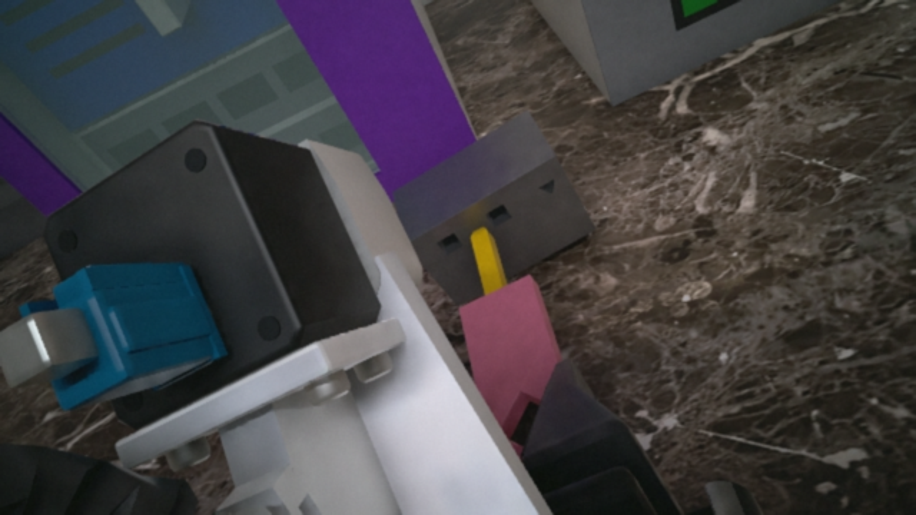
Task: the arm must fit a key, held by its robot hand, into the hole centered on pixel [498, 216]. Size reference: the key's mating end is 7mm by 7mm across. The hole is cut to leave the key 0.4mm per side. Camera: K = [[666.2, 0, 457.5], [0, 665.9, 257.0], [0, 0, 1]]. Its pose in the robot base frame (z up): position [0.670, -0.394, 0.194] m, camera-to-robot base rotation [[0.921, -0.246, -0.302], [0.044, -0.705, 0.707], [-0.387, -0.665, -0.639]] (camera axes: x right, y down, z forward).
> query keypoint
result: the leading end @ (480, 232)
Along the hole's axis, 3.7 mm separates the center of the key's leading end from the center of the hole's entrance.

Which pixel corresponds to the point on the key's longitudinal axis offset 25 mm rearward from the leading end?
(494, 283)
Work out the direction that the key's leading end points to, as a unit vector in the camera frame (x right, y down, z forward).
[-0.17, -0.74, 0.65]
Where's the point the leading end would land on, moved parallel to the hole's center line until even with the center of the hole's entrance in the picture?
(478, 226)
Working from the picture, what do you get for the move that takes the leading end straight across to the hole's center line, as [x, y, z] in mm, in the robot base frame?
[8.3, 2.2, 0.6]
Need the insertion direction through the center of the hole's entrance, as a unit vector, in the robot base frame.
[-0.26, 0.97, 0.00]
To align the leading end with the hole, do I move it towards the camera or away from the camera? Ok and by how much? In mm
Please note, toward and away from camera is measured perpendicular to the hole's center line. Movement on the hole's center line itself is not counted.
1 mm towards
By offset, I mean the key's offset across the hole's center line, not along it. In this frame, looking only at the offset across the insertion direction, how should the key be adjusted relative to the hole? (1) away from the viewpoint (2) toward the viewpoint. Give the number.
2
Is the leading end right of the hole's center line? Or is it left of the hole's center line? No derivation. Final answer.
left
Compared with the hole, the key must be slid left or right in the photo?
Right
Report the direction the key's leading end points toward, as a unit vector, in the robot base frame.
[-0.17, 0.97, 0.15]
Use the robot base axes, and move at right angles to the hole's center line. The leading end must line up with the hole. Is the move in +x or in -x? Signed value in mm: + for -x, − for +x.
-8
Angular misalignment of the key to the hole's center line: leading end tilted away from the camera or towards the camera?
towards
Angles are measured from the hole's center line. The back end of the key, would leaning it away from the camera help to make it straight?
No
